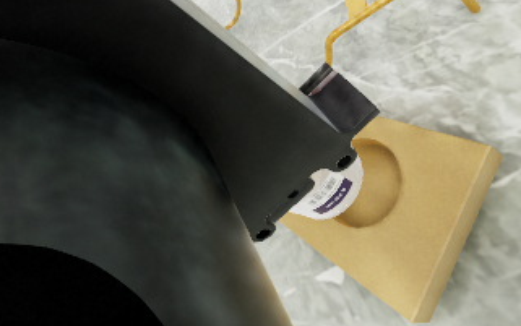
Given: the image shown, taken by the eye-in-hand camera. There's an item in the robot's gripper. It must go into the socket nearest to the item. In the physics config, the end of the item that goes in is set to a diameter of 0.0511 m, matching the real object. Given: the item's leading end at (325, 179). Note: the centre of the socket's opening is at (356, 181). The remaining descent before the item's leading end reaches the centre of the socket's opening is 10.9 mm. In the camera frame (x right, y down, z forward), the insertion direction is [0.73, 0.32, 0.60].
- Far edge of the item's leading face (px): (297, 168)
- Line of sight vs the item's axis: 39 degrees
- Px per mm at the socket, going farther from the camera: 1.5
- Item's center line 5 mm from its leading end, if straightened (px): (320, 177)
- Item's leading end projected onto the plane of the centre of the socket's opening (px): (335, 183)
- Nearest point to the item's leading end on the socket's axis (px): (346, 177)
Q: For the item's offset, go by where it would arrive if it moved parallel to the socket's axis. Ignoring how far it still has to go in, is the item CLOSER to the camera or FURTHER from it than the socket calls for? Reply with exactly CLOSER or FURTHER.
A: FURTHER
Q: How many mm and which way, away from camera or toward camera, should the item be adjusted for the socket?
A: 13.1 mm toward the camera.
